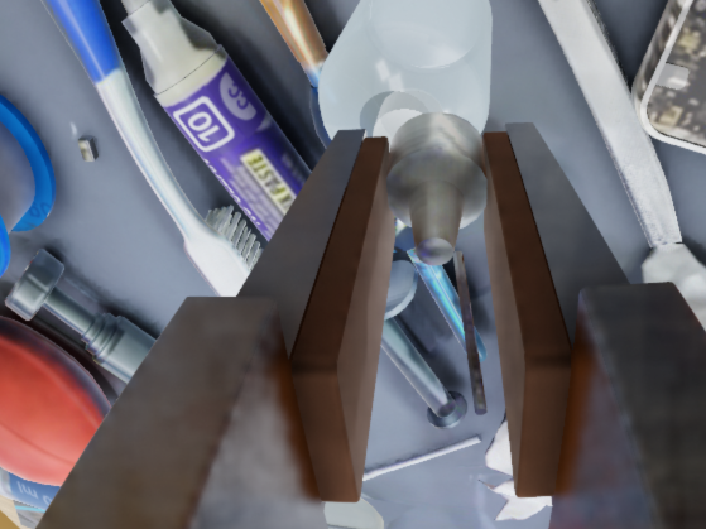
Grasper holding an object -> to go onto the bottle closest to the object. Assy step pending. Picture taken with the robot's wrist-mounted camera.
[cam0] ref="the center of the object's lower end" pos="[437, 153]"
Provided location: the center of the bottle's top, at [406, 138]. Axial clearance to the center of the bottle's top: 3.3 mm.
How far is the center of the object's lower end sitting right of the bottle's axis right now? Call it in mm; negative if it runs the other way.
+5

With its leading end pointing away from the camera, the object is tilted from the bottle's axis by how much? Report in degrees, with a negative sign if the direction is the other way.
+1

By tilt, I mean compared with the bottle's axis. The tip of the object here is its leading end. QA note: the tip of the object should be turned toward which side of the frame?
Right

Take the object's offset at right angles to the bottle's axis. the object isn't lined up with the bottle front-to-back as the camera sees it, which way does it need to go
back, away from the camera
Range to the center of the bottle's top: 8.7 cm
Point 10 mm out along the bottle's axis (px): [397, 180]
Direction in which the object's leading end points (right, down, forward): [0.05, -0.59, 0.80]
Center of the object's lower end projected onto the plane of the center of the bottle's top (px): [439, 140]
